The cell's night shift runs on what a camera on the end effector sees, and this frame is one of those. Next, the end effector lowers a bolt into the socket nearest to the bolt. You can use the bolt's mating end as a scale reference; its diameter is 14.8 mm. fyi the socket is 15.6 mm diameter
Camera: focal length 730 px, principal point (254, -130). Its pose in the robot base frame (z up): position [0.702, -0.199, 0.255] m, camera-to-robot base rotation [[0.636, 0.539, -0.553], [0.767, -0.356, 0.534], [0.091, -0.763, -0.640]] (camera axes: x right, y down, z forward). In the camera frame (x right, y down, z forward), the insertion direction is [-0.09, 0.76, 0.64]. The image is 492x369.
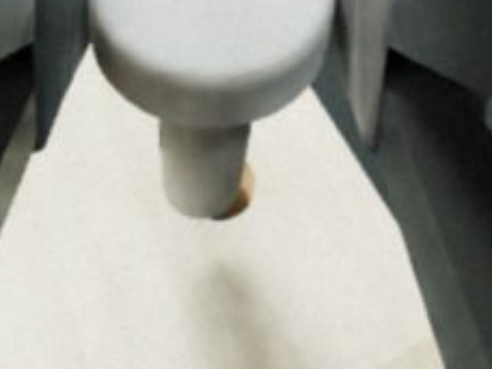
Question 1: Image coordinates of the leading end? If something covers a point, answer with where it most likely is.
(201, 180)

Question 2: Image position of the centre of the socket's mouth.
(218, 183)

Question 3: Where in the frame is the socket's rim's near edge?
(215, 220)

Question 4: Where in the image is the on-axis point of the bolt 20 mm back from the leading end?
(205, 119)

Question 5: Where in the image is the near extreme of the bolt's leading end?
(197, 220)

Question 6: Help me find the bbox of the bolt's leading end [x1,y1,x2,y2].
[162, 144, 241, 220]

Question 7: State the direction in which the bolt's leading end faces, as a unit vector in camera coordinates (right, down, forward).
[-0.08, 0.77, 0.63]

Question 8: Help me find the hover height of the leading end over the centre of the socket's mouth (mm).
21.0

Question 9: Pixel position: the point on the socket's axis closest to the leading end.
(225, 130)

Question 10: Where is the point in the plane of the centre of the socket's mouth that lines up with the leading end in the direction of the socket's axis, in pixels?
(197, 232)

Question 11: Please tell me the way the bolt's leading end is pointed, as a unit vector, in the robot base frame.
[0.02, 0.00, -1.00]

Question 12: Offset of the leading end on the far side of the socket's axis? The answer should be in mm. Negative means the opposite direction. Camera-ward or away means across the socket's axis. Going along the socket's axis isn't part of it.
-10.5

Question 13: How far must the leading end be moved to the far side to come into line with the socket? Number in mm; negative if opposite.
10.5

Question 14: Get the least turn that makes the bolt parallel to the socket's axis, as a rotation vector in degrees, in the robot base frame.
[0, 1, 0]

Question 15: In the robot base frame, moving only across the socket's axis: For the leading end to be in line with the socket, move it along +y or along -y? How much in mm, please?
9.6 mm +y
